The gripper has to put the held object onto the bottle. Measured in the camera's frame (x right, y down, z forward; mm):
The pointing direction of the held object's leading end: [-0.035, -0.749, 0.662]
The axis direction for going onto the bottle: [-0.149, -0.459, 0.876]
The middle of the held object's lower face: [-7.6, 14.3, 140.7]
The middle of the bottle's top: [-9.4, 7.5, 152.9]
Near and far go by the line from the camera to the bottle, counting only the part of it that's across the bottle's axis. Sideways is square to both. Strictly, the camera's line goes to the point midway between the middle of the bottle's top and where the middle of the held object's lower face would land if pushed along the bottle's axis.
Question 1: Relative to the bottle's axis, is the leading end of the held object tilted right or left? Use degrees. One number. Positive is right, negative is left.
9
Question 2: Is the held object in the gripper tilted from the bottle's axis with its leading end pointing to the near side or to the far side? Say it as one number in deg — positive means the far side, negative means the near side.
-20
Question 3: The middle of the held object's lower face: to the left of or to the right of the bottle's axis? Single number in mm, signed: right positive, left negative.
-0.4
